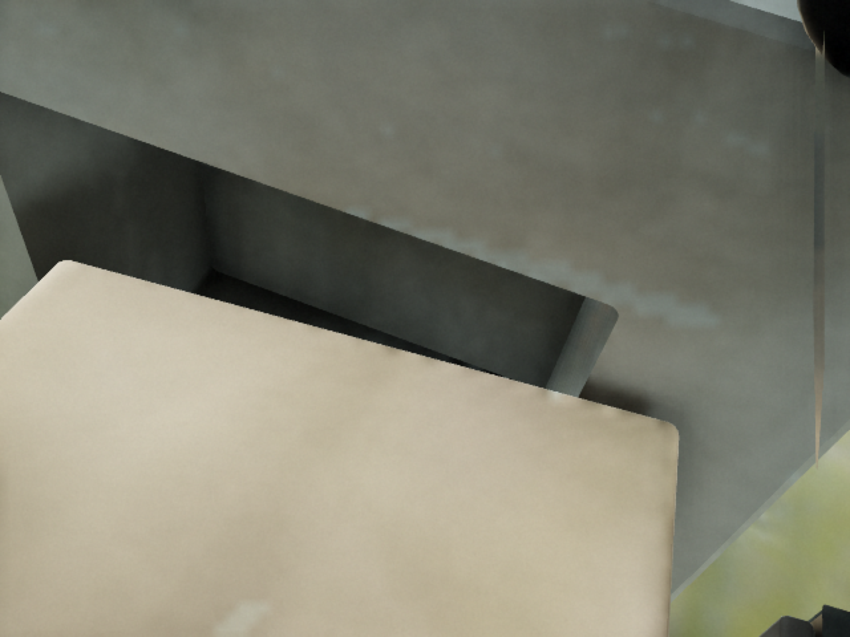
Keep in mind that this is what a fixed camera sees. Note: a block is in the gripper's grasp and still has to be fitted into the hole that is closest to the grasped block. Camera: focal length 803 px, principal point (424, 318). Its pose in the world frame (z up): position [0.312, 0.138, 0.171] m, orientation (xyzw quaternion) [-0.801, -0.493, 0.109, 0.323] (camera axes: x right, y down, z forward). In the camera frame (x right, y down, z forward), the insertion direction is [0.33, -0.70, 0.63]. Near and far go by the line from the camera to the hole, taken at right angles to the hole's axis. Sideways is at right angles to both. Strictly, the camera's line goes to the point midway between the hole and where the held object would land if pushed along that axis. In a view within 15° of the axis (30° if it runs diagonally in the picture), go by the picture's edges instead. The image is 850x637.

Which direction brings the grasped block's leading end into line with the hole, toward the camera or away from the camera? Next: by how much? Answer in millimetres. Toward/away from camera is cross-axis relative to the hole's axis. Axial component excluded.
6.8 mm toward
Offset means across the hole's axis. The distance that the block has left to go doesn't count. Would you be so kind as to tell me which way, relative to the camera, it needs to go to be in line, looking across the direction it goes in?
Toward the camera
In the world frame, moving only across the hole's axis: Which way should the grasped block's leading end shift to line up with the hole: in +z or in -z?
+z
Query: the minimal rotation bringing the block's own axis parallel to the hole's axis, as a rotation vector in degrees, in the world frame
[5, 4, -3]
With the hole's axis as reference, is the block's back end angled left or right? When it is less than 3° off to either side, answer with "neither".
neither
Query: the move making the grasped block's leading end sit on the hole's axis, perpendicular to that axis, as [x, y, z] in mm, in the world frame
[-9.1, -7.8, 9.4]
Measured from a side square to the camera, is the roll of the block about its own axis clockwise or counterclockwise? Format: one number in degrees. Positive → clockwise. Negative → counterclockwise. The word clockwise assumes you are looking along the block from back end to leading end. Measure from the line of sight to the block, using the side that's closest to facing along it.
-11
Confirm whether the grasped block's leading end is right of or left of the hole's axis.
Right
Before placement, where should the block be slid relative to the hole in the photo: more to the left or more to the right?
It should be slid more to the left.
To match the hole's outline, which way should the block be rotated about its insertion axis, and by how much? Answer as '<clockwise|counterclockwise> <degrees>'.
clockwise 4
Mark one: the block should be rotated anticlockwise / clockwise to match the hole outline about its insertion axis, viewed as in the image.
clockwise
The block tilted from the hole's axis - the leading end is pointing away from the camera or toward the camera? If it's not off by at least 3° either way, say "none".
Away
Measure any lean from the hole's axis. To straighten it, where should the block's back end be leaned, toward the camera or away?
It should be leaned away from the camera.
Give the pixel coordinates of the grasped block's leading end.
(345, 513)
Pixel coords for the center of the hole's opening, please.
(279, 387)
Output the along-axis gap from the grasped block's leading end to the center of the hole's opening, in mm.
7.2
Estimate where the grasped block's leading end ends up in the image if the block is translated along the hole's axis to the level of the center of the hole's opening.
(367, 463)
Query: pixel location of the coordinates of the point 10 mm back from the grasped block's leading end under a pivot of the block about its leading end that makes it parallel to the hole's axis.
(309, 590)
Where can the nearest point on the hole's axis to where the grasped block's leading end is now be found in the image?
(250, 435)
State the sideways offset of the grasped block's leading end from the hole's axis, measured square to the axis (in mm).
15.2
